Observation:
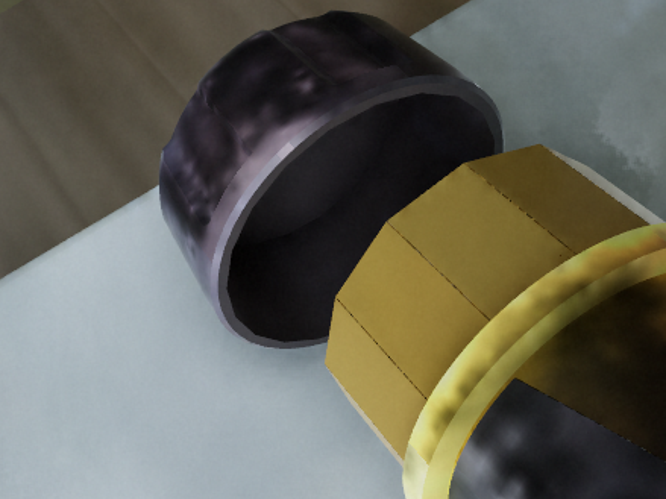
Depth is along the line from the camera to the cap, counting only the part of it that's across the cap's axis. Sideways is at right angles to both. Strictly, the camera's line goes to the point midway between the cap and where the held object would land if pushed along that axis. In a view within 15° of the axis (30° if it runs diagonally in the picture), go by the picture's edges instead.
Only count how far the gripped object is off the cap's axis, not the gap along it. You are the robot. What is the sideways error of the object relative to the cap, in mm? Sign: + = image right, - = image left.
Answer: +4.7 mm
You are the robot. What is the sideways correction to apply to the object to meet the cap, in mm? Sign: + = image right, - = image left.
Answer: -4.7 mm
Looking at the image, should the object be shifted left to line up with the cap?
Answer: Yes
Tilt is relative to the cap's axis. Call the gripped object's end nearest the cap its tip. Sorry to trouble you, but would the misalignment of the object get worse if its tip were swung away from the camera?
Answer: Yes
